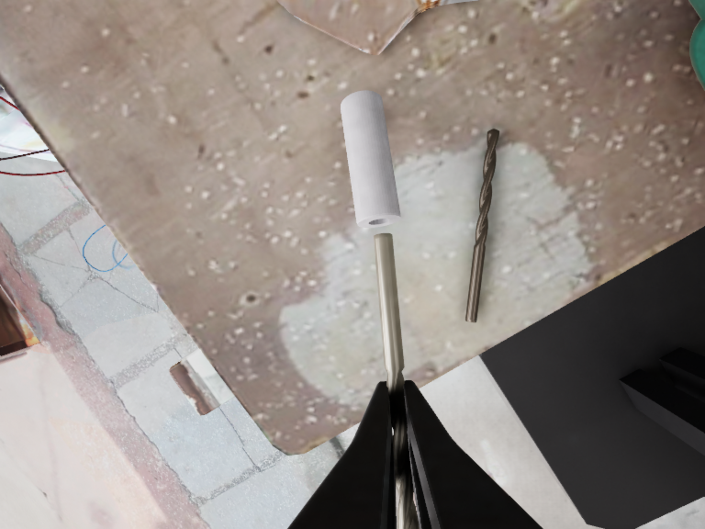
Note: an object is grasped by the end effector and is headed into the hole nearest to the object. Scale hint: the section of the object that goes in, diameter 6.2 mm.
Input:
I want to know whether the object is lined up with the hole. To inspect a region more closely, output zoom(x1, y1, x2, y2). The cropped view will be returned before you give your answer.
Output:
zoom(310, 170, 470, 330)
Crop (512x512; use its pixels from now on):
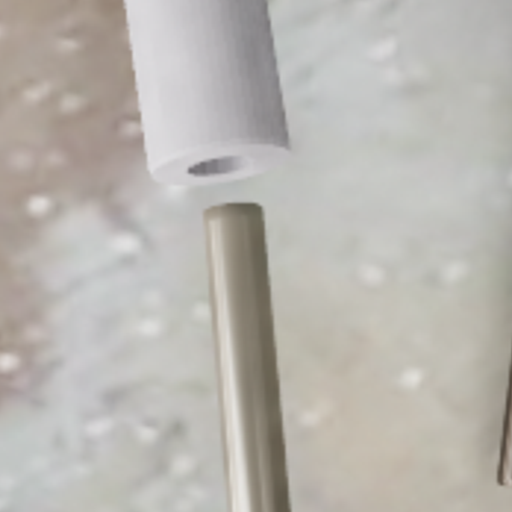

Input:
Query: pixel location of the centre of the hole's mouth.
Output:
(220, 166)

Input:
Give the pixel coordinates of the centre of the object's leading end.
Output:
(232, 210)

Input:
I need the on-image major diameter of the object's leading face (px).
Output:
61

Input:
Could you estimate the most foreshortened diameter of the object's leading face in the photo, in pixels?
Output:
15

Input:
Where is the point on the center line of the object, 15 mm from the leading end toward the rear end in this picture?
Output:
(245, 356)

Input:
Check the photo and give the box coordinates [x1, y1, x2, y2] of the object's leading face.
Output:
[202, 202, 263, 217]

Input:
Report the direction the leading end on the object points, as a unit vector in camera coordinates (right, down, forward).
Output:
[-0.07, -0.98, 0.17]

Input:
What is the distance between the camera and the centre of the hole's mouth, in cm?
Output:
11.2 cm

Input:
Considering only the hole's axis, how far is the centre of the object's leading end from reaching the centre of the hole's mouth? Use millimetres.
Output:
5.8 mm

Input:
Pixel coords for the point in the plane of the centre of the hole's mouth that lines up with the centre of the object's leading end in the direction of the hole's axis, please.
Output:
(224, 155)

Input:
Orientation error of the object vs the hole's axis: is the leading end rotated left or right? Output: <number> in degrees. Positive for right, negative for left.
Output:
3

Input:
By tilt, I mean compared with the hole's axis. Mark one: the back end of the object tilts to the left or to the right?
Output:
left

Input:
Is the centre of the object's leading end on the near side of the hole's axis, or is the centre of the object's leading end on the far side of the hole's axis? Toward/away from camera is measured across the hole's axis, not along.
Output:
Near side

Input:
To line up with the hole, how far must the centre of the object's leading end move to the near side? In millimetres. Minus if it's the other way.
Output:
-4.2

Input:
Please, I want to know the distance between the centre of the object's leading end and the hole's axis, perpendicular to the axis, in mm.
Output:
4.2
